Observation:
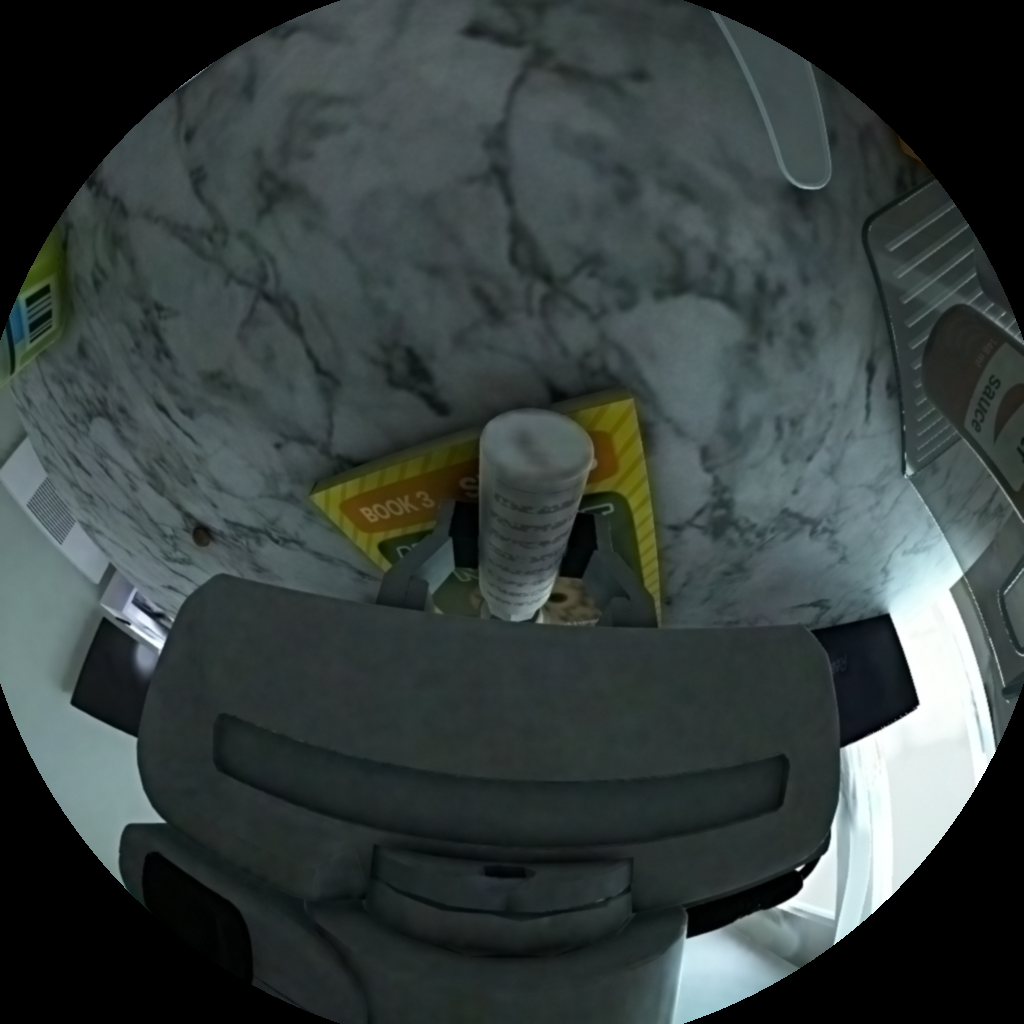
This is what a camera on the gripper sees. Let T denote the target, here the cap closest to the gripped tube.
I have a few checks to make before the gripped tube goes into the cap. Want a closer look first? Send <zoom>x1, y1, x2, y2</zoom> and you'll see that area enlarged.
<zoom>380, 440, 620, 680</zoom>
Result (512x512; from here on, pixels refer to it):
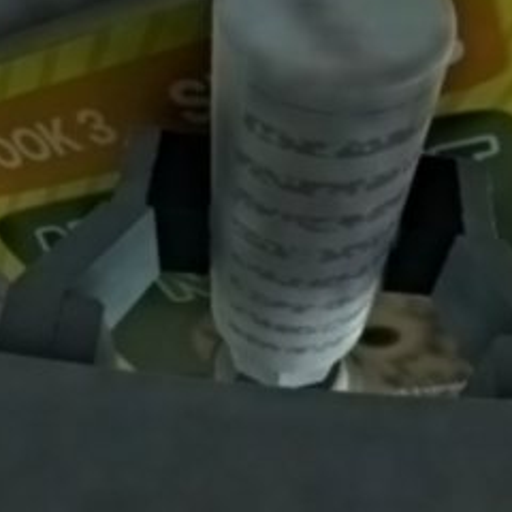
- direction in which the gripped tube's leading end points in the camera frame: [-0.07, 0.64, 0.76]
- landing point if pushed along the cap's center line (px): (293,361)
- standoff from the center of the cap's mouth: 10.2 mm

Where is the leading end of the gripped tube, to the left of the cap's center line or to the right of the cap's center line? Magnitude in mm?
right, 4.1 mm

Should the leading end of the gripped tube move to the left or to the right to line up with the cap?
left
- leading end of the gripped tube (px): (284,337)

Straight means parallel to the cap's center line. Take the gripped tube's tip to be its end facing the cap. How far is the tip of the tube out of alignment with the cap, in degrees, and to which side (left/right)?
13 degrees, left
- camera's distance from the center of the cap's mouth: 16.9 cm
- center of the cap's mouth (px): (272,361)

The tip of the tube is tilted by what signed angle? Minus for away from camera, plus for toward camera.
-9°

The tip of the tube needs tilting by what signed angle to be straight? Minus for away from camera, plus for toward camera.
+9°

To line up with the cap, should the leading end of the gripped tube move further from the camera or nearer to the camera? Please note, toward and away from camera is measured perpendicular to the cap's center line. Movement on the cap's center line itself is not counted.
further

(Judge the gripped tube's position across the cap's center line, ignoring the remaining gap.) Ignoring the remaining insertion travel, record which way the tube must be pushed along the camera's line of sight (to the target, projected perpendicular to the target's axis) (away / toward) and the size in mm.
Away, 1.7 mm
